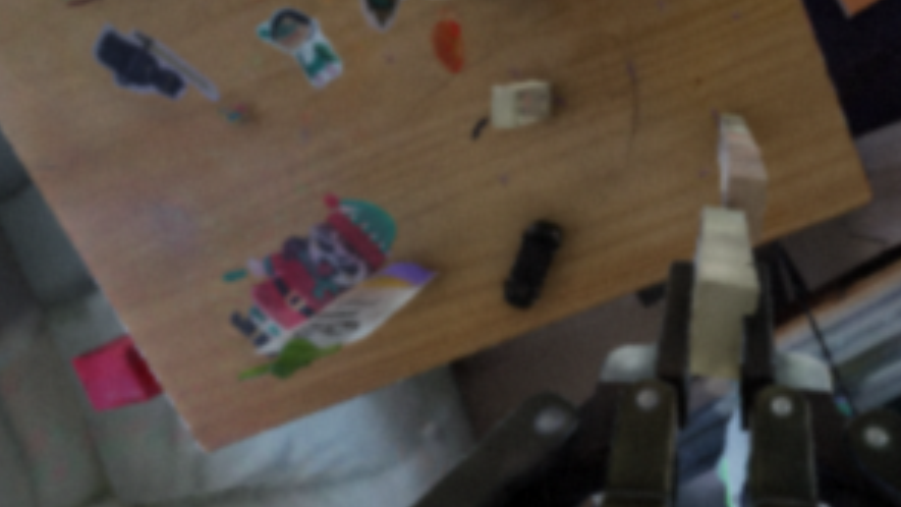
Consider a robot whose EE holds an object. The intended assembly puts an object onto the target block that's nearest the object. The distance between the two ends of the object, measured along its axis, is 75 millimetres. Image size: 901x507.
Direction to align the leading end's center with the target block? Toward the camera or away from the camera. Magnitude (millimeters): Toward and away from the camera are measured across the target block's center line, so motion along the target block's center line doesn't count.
Toward, 9.8 mm

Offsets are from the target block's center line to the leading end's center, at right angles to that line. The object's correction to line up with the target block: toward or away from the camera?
Toward

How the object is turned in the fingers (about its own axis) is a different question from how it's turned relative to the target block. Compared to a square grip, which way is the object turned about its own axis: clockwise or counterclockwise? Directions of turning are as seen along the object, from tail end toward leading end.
Clockwise

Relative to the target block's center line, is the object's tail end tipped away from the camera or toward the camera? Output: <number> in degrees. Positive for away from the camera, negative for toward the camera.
-1

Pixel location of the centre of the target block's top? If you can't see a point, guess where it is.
[744, 210]

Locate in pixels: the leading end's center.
[718, 240]

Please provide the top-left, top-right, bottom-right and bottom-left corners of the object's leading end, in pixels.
[703, 204], [743, 211], [732, 275], [692, 268]

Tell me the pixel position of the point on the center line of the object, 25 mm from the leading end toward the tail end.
[718, 263]

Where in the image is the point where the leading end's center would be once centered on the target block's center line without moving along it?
[745, 213]

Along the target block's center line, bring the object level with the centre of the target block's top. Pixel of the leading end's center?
[718, 237]
